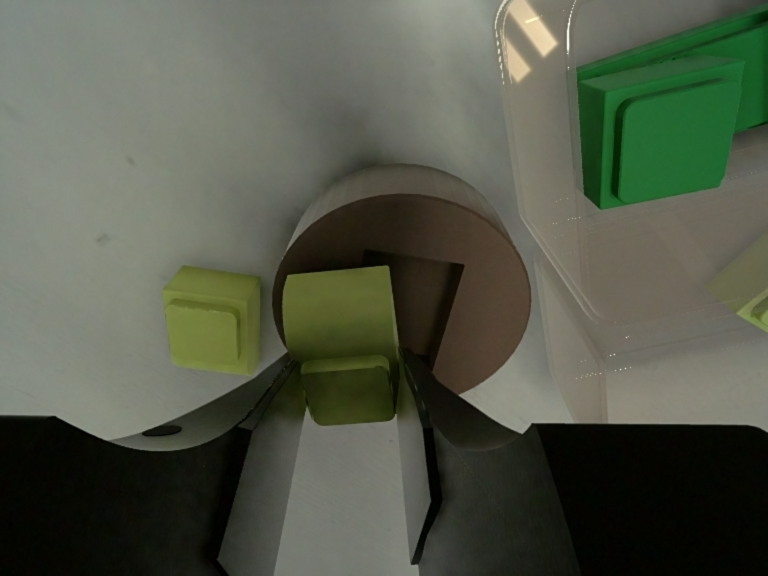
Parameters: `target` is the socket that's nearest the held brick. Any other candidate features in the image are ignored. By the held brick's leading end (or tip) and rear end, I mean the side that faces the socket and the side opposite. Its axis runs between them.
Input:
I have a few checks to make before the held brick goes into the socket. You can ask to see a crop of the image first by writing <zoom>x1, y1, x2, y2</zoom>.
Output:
<zoom>200, 130, 530, 460</zoom>
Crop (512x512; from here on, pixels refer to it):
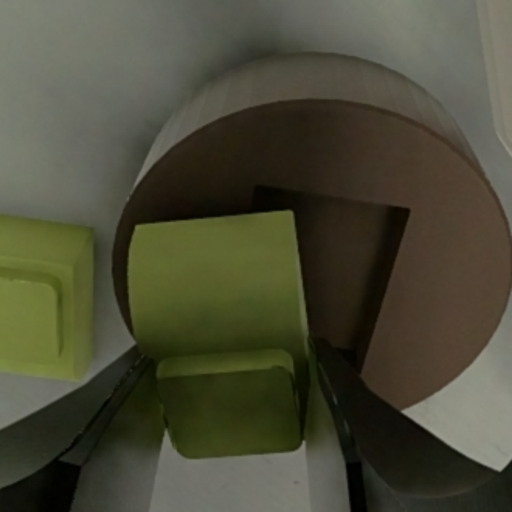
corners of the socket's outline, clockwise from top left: (254, 184), (411, 208), (358, 380), (226, 362)
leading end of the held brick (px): (232, 306)
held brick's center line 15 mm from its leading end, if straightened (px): (226, 351)
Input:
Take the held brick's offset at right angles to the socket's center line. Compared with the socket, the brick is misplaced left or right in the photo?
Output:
Left
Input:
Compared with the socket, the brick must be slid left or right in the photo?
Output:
Right
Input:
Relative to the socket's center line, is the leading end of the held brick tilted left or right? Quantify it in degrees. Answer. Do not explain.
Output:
left, 1 deg
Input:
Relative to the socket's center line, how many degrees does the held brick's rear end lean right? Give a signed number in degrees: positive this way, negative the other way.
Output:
1
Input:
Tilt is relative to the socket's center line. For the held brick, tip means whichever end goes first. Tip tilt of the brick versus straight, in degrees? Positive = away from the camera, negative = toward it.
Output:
-4°
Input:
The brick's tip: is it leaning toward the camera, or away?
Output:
toward
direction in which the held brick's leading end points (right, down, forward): [0.00, -0.60, 0.80]
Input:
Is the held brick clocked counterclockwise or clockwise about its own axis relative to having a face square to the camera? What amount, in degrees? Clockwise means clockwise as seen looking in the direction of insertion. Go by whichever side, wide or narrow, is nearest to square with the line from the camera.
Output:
counterclockwise, 13 deg
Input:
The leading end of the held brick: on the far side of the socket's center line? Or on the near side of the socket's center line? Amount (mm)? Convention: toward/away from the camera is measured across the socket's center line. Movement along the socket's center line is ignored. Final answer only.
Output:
far side, 2.5 mm
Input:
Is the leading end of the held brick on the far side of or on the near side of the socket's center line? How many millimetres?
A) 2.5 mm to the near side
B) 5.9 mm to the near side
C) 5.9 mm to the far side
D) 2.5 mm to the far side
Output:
D
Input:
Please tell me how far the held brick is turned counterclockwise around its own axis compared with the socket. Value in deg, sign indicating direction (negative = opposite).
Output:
16
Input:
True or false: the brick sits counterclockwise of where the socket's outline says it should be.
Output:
True.
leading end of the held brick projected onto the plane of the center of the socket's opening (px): (233, 296)
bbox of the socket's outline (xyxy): [226, 184, 411, 380]
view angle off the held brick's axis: 42 deg
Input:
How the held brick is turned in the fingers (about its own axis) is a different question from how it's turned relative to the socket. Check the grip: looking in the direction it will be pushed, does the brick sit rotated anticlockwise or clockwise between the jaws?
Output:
It sits rotated anticlockwise between the jaws.
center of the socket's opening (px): (311, 291)
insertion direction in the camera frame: [0.02, -0.53, 0.85]
